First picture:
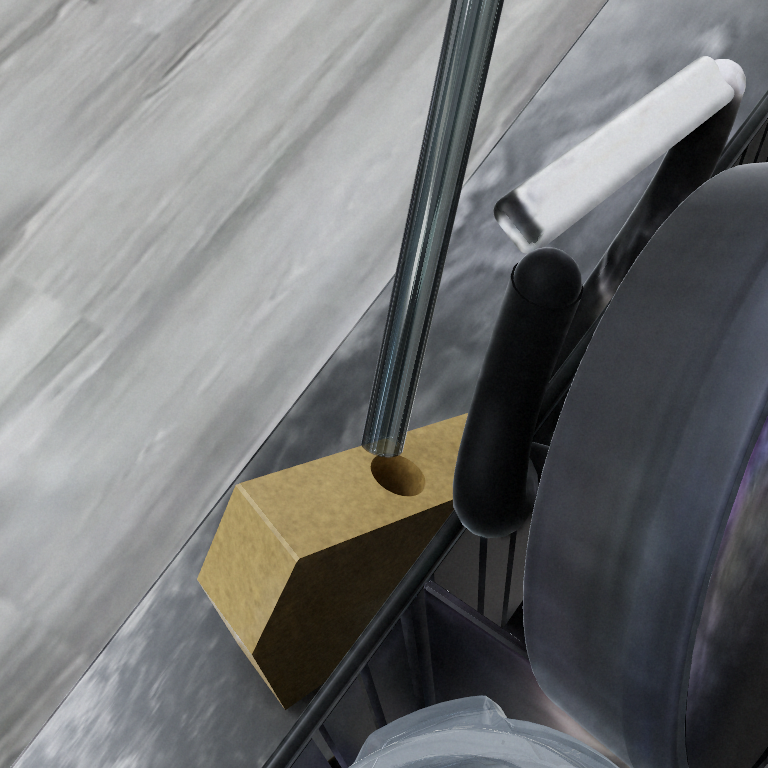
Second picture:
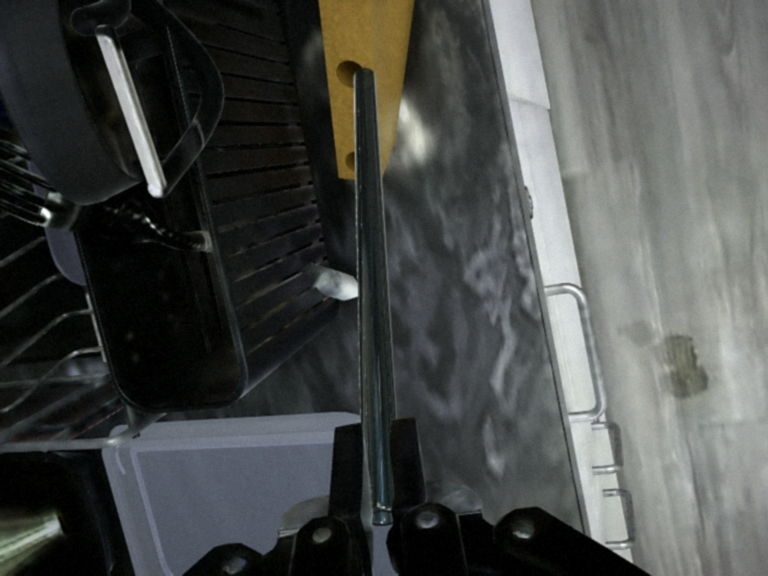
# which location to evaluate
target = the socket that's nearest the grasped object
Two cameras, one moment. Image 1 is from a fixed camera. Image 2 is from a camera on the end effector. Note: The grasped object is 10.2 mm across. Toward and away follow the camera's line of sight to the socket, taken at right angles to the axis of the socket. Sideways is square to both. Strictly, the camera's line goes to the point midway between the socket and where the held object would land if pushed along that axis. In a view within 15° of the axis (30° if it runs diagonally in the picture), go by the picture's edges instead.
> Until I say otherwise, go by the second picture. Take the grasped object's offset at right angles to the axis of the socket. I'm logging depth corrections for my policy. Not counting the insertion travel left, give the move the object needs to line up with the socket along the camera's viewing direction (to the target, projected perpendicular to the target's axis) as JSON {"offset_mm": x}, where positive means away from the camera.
{"offset_mm": 4}
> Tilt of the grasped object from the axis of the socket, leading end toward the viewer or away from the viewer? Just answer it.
away
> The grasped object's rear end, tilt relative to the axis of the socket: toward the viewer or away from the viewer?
toward
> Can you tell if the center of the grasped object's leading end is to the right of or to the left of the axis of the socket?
right
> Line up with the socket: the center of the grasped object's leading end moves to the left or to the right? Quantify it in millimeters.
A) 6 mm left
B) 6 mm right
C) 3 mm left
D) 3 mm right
A
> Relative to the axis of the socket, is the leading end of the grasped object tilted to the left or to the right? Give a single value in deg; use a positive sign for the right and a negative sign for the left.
-12.8
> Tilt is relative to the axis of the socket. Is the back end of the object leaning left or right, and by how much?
Right, 12.8°
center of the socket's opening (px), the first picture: (398, 474)
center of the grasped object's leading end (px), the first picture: (381, 446)
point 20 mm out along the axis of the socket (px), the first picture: (430, 413)
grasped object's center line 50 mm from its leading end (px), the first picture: (423, 250)
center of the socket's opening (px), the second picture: (350, 74)
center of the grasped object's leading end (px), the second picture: (364, 77)
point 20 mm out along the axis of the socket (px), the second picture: (339, 97)
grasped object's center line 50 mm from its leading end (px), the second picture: (367, 140)
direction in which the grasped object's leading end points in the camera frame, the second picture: [-0.04, -0.73, 0.68]
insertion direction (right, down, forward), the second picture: [0.21, -0.73, 0.65]
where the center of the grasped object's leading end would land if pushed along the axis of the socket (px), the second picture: (366, 74)
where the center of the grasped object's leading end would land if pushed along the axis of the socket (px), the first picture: (378, 453)
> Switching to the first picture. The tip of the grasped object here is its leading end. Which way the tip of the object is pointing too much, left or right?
It points too much to the right.
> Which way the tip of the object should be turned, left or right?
It should be turned to the left.
